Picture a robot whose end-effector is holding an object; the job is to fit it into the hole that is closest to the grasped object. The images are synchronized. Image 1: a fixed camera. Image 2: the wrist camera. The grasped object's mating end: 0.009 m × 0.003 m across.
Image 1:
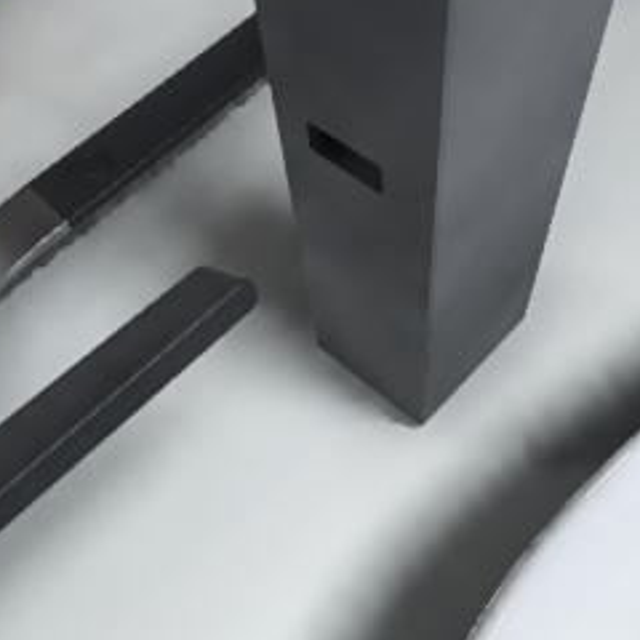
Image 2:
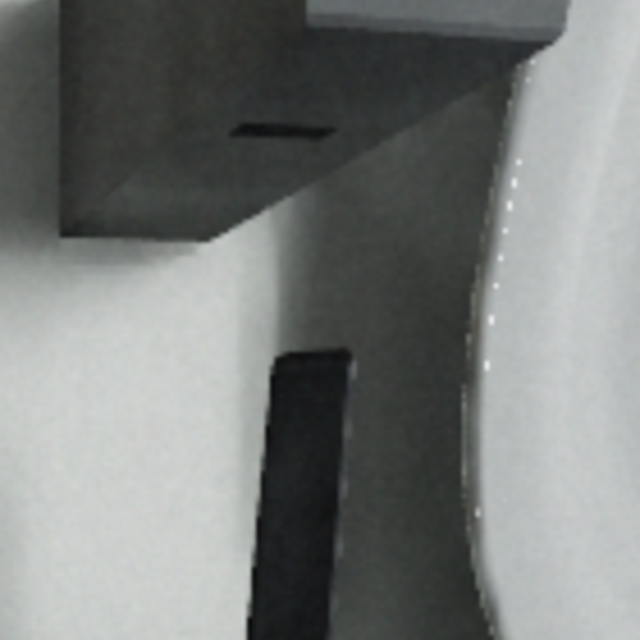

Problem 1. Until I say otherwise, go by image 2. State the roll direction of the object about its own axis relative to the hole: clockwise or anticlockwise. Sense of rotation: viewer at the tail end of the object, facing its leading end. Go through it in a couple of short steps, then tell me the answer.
Across its leading end, its midline runs from (273, 353) to (355, 348)
Matched to the hole, that would run from (276, 349) to (351, 352)
So it's rolled about 30° anticlockwise
Answer: anticlockwise

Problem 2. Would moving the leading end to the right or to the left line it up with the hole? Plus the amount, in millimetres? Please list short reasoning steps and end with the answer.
Leading end at (314, 351), hole at (283, 131)
Gap along the axis ≈ 18.5 mm
Pushed straight in, it lands at (335, 123)
Its miss has a component of 51.3 px to the right
Scale that way ≈ 10.43 px/mm
Offset = 51.3 / 10.43 = 4.9 mm
Answer: 4.9 mm left

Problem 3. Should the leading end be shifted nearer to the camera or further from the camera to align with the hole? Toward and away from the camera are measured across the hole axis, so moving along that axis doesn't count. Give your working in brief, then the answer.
Image 2: leading end at (314, 351), hole at (283, 131)
Image 1: leading end at (236, 277), hole at (344, 158)
Let g be the gap along the axis, d the offset away from image 2's camera, and s the offset to the right in image 2
s ≈ 4.9 mm
In image 2 it looks 17.7 mm out along the axis: 0.98 g + 0.21 d = 17.7
In image 1 it looks 1.3 mm across the axis (down is positive): 0.82 d + 0.57 s = 1.3
Solving: g = 18.5 mm, d = -1.8 mm
Answer: further

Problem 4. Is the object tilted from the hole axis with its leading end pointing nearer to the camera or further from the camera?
further
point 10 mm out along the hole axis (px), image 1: (276, 220)
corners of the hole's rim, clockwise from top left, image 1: (305, 119), (382, 168), (383, 196), (309, 148)
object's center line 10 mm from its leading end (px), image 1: (153, 346)
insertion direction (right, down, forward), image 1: [0.70, -0.68, 0.23]
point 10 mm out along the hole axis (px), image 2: (274, 255)
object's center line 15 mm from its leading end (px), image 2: (300, 512)
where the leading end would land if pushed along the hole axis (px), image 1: (371, 151)
